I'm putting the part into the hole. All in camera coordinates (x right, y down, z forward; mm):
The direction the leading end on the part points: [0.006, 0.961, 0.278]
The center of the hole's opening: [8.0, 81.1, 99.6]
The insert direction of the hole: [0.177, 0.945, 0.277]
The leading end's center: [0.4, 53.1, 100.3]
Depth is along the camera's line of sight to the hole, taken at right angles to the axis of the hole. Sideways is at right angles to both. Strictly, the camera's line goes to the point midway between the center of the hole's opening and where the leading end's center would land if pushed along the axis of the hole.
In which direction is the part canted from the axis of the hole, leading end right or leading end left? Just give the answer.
left
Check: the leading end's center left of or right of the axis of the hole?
left
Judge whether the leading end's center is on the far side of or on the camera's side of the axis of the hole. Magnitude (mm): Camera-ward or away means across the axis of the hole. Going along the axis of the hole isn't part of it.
far side, 9 mm
